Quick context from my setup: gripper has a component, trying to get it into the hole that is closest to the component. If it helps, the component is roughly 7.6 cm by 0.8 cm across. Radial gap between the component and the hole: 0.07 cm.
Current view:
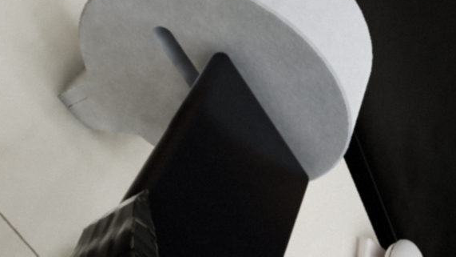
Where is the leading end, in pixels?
(266, 119)
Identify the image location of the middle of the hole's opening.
(207, 99)
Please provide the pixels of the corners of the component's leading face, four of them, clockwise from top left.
(213, 51), (227, 48), (311, 176), (298, 176)
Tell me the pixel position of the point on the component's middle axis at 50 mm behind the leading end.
(218, 227)
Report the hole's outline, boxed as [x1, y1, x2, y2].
[148, 24, 257, 158]
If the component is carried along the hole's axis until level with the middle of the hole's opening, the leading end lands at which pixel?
(268, 115)
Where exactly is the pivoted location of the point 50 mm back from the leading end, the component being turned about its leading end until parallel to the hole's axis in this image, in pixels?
(216, 227)
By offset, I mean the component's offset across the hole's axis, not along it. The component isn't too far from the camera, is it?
No, it isn't.
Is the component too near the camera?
Yes
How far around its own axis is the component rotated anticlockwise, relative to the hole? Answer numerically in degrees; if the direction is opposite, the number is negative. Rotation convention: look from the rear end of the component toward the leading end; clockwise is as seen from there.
2
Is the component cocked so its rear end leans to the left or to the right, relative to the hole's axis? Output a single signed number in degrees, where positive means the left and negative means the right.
0
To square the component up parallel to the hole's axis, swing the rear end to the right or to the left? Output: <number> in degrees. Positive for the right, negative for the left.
0
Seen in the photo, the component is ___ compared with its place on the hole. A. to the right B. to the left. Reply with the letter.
A
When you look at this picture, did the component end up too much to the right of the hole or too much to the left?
right
